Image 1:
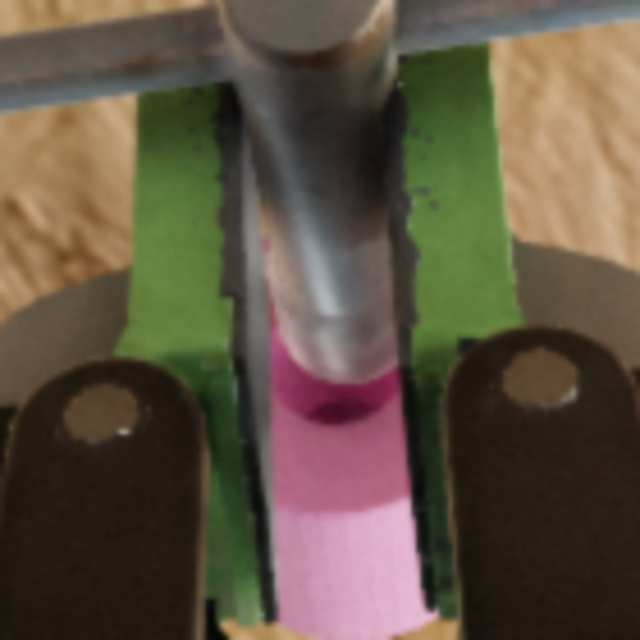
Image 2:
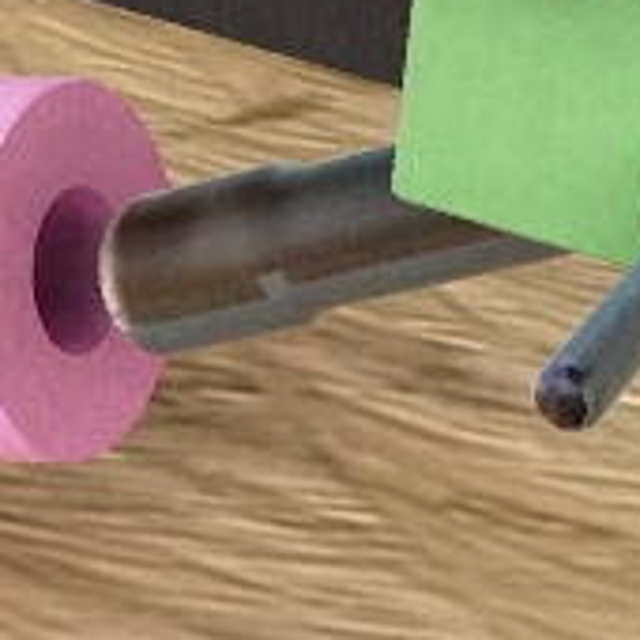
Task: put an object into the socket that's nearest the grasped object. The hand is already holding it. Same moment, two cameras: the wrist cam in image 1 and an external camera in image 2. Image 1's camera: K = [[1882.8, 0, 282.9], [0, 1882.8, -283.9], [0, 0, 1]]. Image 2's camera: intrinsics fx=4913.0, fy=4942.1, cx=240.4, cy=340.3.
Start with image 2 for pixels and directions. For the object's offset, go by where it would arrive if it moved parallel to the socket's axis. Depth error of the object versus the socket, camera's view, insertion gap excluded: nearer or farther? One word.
nearer

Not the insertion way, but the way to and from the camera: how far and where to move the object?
2 mm farther from the camera

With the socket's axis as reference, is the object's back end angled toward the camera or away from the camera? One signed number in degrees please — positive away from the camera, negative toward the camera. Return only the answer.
-5.5

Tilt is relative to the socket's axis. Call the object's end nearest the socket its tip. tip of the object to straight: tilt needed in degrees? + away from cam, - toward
-5.5°

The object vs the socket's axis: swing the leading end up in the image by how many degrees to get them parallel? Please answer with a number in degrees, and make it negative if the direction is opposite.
12.1
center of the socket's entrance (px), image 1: [336, 357]
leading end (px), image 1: [347, 316]
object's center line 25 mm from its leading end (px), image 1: [336, 233]
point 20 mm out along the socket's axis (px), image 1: [323, 254]
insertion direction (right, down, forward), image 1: [0.08, 0.74, 0.66]
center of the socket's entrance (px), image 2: [79, 270]
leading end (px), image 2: [146, 278]
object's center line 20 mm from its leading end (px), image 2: [323, 236]
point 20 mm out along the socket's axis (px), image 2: [267, 276]
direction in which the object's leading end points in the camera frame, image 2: [-0.79, 0.18, 0.59]
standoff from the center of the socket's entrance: 8 mm
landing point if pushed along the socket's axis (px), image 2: [69, 276]
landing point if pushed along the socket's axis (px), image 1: [352, 357]
